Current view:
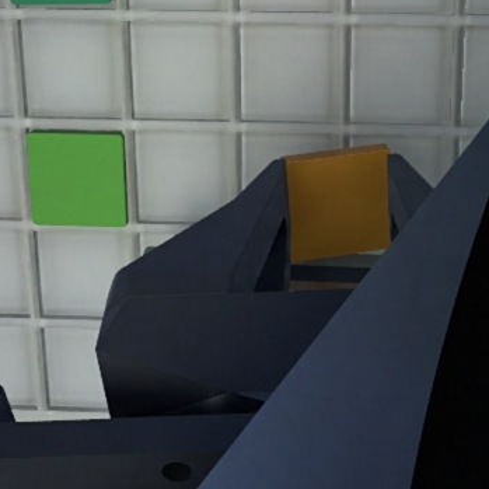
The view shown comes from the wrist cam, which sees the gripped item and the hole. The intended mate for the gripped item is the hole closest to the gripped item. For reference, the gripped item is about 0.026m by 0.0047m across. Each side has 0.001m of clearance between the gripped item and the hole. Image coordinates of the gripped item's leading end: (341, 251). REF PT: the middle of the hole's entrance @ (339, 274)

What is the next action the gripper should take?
Swing the gripped item's rear end 3.9° right and 3.3° to the near side, pivoting on its leading end. Roll it 13.5° clockwise, as seen from its rear end. Shift the gripped item 6.9 mm to the near side. Then guide it straight in.
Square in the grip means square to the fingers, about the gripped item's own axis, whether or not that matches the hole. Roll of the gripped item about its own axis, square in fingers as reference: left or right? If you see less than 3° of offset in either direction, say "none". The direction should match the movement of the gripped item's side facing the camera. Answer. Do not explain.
Right
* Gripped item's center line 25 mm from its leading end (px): (335, 156)
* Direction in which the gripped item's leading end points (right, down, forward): [0.07, 0.91, 0.41]
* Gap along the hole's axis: 2.1 mm
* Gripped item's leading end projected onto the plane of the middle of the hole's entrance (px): (341, 258)
